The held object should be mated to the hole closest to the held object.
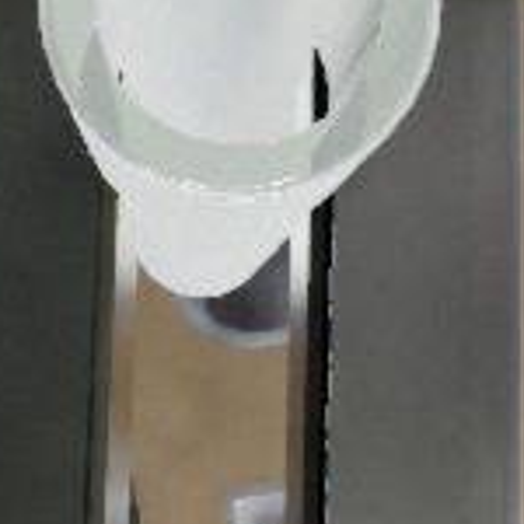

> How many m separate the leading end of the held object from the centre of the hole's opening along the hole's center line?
Can't tell exactly from nearly end-on: about 0.000 to 0.015 m. A side view would help.
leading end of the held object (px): (200, 226)
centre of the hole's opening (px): (255, 253)
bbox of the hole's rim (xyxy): [176, 174, 336, 332]
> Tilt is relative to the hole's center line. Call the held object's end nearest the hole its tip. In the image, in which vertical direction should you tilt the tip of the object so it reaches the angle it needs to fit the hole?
Down
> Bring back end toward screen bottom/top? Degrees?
Toward screen top, 10.8°
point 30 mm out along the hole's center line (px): (200, 153)
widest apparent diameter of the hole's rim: 161 px
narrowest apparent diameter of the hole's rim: 156 px
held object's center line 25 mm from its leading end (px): (202, 212)
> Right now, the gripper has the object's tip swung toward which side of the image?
Left
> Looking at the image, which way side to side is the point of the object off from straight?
Left
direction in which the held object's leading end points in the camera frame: [0.07, 0.12, 0.99]
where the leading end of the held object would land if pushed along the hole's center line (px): (215, 251)
